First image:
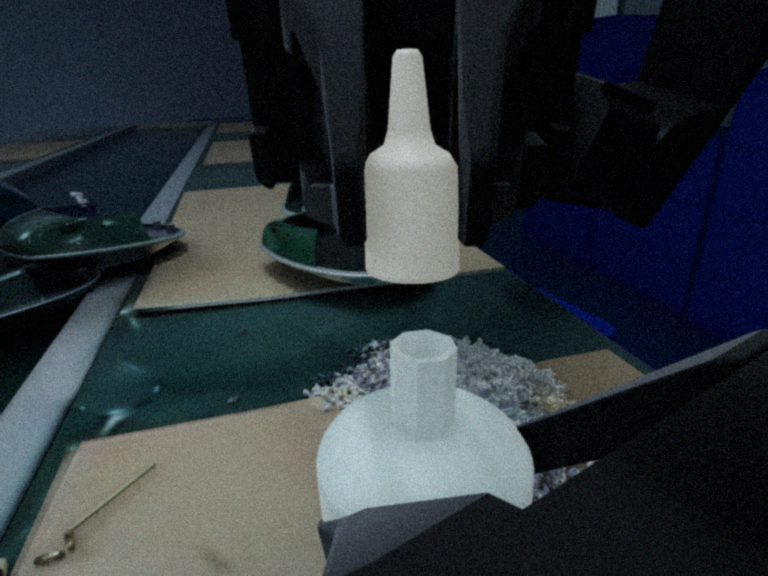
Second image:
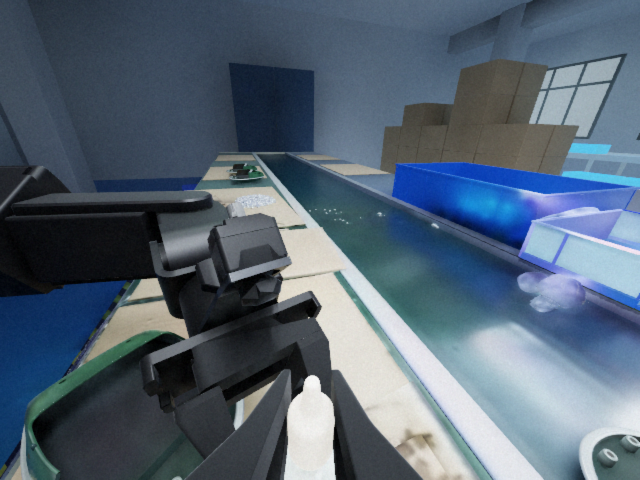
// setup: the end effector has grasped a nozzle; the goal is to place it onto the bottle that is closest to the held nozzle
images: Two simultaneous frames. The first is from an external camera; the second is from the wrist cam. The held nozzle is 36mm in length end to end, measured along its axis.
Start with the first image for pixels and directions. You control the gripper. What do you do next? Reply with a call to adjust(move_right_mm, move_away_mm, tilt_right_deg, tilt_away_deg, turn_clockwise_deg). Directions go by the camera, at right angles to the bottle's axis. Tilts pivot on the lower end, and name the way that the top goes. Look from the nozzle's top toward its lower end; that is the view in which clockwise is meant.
adjust(1.9, -1.6, -1, -2, 0)
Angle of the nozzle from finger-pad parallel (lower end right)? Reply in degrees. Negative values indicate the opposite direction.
0.1
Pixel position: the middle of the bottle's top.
(423, 345)
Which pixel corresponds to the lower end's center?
(412, 267)
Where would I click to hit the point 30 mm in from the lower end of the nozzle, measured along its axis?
(412, 91)
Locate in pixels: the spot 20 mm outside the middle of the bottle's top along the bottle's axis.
(422, 246)
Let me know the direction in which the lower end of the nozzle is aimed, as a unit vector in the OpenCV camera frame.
[0.02, 0.93, 0.36]
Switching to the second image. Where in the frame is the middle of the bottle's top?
(306, 458)
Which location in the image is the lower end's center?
(310, 441)
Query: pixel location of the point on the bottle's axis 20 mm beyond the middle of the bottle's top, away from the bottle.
(305, 429)
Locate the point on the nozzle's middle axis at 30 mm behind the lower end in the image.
(309, 391)
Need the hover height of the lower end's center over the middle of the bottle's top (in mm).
15 mm
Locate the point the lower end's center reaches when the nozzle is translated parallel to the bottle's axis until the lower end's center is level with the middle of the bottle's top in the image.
(310, 462)
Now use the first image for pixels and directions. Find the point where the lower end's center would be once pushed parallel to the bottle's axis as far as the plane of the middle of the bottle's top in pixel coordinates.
(413, 341)
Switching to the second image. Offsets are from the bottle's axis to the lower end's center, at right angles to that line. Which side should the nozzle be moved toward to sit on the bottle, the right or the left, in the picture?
left
